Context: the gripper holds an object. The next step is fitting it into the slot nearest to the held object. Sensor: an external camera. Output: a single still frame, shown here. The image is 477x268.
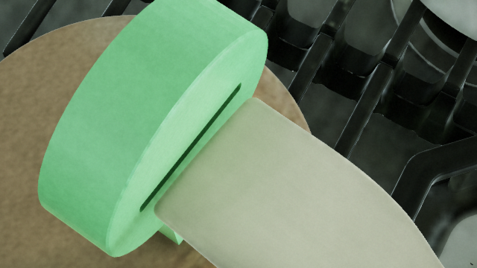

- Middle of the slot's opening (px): [191, 145]
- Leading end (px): [200, 150]
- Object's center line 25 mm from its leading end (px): [252, 190]
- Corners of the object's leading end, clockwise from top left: [245, 96], [245, 99], [152, 206], [152, 204]
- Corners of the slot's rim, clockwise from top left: [241, 80], [240, 88], [140, 213], [139, 208]
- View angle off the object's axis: 75.4 degrees
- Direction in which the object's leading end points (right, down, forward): [-0.78, -0.58, 0.23]
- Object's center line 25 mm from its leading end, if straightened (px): [255, 187]
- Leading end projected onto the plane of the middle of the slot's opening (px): [192, 145]

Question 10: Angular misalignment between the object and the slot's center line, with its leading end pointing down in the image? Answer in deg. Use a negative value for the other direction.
-2.7

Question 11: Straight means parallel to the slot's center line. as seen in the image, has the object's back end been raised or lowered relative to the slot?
it's been lowered.

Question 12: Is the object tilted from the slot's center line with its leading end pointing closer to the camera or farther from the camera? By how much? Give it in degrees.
1.6 degrees farther

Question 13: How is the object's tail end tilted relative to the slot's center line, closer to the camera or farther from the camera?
Closer

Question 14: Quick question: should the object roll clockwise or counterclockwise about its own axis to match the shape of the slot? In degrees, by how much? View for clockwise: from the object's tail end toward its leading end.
2.7 degrees clockwise
